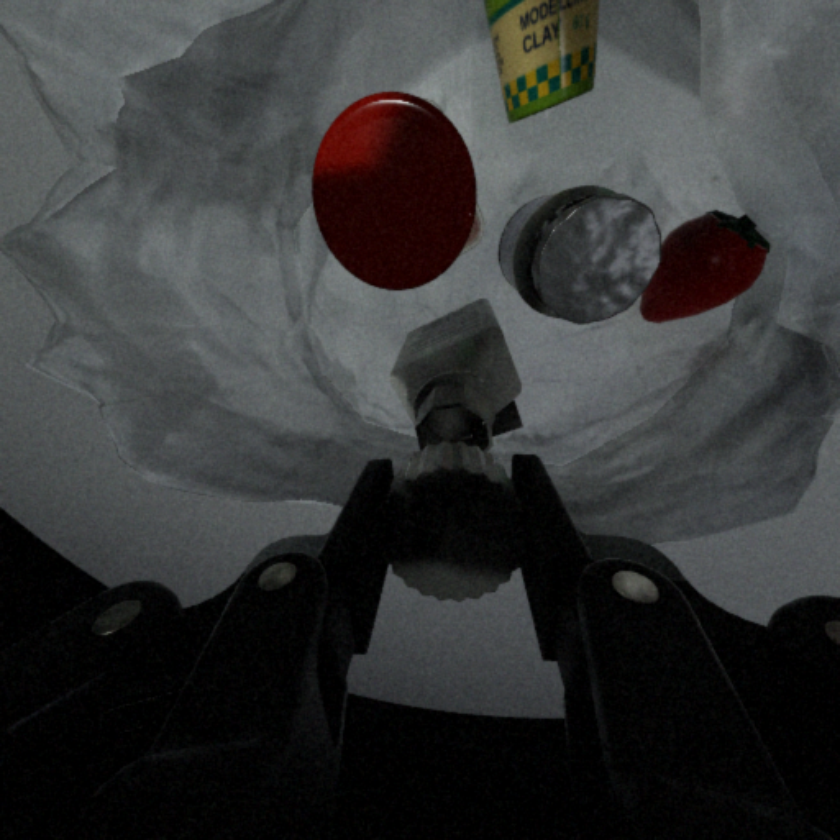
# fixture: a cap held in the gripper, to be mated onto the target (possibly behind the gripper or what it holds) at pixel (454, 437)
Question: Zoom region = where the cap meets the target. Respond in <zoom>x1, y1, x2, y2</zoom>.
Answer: <zoom>330, 310, 620, 600</zoom>
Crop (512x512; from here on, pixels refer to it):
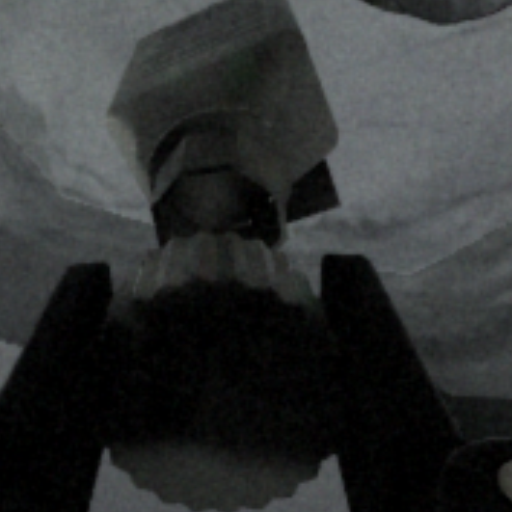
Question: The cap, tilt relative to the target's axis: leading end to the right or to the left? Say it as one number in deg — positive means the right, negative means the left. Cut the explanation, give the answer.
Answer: 0
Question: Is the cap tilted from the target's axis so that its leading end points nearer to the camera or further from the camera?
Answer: Further
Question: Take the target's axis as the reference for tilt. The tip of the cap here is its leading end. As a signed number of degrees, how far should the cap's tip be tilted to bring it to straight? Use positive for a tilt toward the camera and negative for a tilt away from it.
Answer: +18°
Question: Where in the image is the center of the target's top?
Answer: (219, 224)
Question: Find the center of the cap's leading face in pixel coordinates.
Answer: (214, 334)
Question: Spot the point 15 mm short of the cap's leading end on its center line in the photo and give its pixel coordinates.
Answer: (214, 386)
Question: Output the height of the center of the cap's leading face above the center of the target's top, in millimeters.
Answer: 31 mm
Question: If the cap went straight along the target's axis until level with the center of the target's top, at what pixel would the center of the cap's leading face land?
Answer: (216, 223)
